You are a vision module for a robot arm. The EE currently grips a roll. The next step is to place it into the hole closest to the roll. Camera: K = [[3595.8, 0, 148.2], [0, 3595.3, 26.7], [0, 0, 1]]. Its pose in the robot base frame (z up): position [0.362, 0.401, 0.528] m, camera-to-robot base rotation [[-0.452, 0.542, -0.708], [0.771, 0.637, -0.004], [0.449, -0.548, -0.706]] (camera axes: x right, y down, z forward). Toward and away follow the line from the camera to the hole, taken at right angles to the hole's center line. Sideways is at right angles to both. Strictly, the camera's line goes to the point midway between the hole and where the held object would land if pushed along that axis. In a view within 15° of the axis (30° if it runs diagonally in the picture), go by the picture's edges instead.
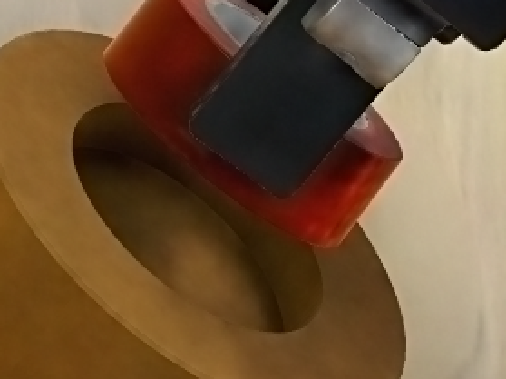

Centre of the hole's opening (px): (199, 214)
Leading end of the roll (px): (220, 148)
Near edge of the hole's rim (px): (150, 272)
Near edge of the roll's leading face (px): (197, 172)
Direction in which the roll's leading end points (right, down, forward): [-0.62, 0.76, 0.20]
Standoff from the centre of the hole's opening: 10.2 mm
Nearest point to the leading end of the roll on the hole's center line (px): (233, 174)
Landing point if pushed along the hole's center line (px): (186, 187)
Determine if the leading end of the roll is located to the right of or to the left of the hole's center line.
Left
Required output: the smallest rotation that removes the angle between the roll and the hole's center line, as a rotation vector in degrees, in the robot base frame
[-1, 15, 0]
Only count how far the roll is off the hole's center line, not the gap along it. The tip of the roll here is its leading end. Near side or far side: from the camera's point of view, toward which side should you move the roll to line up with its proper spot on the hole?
Near side
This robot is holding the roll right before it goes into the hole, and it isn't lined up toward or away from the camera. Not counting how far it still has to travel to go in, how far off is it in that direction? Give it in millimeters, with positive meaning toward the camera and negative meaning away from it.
-4.4 mm
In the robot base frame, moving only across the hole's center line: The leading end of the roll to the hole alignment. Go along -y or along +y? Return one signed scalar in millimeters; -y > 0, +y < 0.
-4.6
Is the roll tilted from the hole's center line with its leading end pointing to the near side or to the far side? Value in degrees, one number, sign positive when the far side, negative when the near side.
-15
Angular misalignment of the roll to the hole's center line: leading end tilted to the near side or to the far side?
Near side
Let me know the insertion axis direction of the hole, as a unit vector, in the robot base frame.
[0.32, 0.00, -0.95]
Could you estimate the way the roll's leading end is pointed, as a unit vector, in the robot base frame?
[0.55, 0.01, -0.83]
